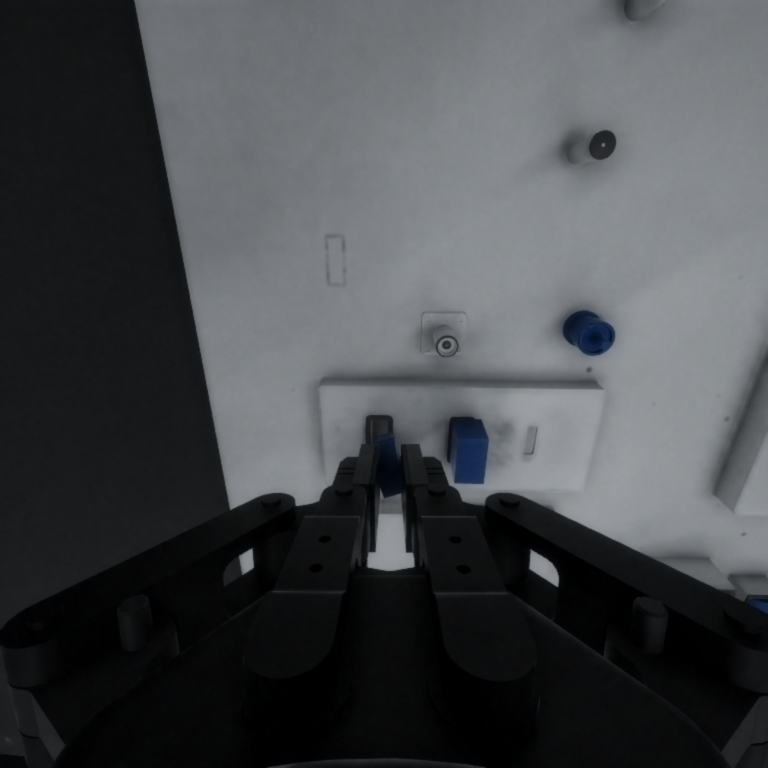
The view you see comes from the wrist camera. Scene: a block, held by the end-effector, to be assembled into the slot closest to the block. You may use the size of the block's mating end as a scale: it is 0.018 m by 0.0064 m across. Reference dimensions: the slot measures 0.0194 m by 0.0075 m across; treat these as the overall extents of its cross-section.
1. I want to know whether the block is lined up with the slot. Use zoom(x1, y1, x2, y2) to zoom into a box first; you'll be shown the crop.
zoom(300, 380, 450, 530)
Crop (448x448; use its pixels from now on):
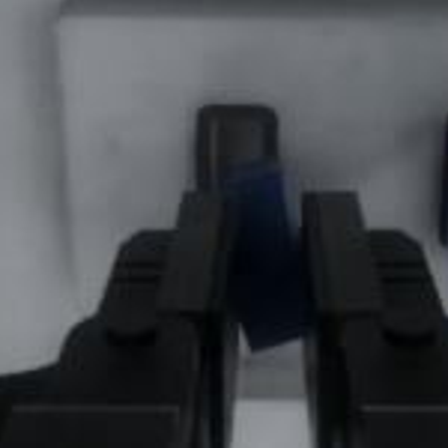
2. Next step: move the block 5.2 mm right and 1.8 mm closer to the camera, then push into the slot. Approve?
Not yet. That move goes the wrong way. Tilt the block's tail end 10° farther from the camera, pivoting on its leading end. Roll it 19° clockwise, as seen from its tail end. Move the block 5.2 mm left and 1.8 mm closer to the camera. Then guide it straight in.
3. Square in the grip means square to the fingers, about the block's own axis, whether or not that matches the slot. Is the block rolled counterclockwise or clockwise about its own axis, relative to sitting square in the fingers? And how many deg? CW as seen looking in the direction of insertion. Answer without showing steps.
counterclockwise, 18°
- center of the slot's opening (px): (236, 177)
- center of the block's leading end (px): (270, 219)
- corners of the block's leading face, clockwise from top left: (228, 168), (272, 154), (312, 269), (269, 282)
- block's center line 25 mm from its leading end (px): (271, 301)
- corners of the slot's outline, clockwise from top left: (210, 118), (263, 119), (262, 234), (211, 233)
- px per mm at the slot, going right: 6.9
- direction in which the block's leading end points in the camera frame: [0.01, -0.23, 0.97]
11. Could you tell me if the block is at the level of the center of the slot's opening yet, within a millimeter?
no
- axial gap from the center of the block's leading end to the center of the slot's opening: 7.4 mm
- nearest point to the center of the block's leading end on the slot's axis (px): (234, 205)
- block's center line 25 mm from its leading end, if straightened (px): (266, 334)
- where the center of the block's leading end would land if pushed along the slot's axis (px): (271, 190)
